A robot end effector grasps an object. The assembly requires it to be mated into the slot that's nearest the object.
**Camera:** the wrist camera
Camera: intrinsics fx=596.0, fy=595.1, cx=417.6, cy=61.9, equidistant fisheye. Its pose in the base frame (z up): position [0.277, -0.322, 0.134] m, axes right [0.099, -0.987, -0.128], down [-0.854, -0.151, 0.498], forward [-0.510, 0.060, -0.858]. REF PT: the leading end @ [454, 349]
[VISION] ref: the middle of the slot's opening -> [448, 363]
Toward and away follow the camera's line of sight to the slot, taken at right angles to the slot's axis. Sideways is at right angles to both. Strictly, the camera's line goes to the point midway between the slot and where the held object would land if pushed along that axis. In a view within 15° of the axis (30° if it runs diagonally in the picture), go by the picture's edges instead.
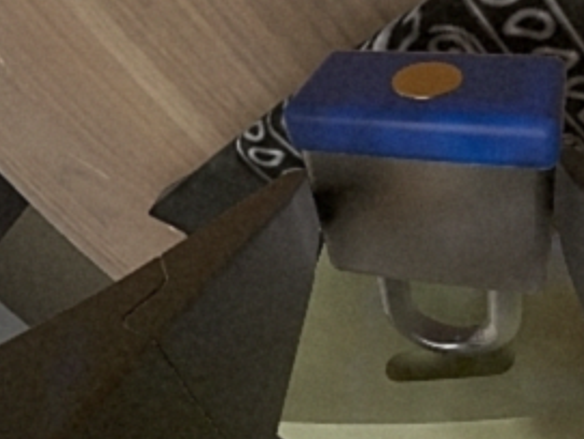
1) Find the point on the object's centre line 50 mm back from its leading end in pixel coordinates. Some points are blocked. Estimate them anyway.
[437, 183]
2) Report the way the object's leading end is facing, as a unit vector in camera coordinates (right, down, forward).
[0.10, 0.88, 0.46]
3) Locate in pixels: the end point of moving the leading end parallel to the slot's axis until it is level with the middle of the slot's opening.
[461, 361]
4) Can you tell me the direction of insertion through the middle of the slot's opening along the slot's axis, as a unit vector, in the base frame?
[-0.91, -0.42, 0.00]
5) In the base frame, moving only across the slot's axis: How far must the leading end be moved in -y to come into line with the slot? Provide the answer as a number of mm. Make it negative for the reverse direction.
-3
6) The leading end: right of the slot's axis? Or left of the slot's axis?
right
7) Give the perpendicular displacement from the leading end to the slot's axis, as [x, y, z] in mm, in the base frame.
[-1.3, 2.8, 0.2]
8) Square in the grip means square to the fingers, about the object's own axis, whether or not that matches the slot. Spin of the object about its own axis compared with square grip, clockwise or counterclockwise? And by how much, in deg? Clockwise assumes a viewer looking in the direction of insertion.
clockwise, 15°
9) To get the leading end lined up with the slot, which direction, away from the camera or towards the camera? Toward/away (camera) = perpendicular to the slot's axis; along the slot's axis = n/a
away
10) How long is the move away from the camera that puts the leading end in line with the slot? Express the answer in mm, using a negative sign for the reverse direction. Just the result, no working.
1
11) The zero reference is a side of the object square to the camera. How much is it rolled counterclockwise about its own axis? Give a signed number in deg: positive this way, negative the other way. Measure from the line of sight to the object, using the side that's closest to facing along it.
-17
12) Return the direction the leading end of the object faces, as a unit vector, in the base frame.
[-0.98, -0.20, 0.03]
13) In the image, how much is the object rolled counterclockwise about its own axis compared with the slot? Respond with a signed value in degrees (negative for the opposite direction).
-7
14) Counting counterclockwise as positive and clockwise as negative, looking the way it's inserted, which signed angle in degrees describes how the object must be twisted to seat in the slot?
7°
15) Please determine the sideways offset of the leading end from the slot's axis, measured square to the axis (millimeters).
3 mm
